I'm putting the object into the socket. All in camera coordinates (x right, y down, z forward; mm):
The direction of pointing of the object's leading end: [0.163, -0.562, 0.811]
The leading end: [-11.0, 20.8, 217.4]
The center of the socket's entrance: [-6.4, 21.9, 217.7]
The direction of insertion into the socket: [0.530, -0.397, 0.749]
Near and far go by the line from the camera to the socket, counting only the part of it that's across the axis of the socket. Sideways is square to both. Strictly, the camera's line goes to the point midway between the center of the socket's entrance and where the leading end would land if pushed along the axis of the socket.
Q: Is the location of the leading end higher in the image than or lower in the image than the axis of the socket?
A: Higher

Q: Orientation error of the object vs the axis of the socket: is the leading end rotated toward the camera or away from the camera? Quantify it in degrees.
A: Away, 9.9°

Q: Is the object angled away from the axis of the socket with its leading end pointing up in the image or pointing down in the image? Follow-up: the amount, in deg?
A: Up, 21.4°

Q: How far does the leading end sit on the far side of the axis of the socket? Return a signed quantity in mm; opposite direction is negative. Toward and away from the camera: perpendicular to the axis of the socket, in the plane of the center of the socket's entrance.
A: 1.8
